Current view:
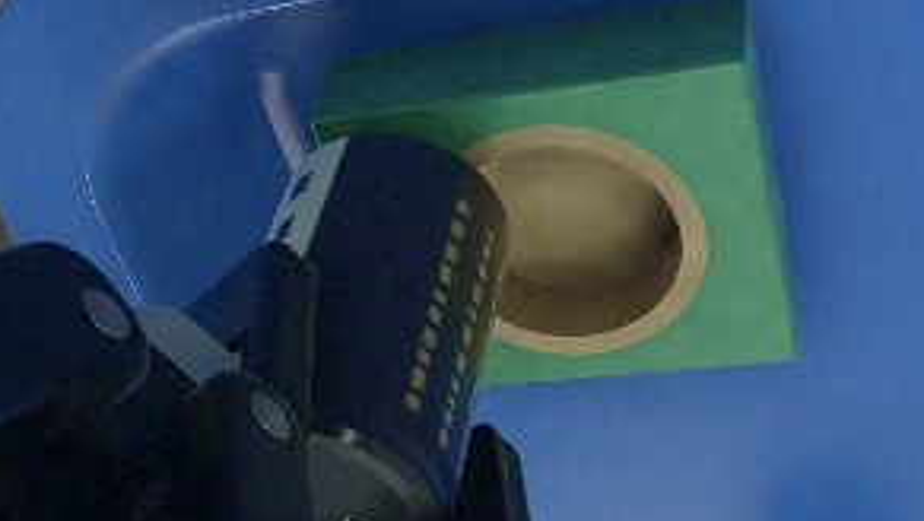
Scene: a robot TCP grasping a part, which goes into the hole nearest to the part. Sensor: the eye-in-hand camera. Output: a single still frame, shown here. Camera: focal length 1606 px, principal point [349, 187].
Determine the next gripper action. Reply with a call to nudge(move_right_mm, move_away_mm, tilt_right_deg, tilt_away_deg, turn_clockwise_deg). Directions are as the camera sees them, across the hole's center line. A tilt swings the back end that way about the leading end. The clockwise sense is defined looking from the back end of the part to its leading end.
nudge(21.6, 0.0, 1, -1, 0)
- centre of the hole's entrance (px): [560, 245]
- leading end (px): [396, 224]
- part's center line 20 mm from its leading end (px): [365, 324]
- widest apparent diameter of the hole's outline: 241 px
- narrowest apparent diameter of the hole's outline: 188 px
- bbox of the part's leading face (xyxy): [284, 129, 511, 311]
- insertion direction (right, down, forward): [0.20, -0.58, 0.79]
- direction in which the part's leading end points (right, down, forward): [0.21, -0.59, 0.78]
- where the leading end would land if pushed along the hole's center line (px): [400, 210]
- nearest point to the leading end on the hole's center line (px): [558, 259]
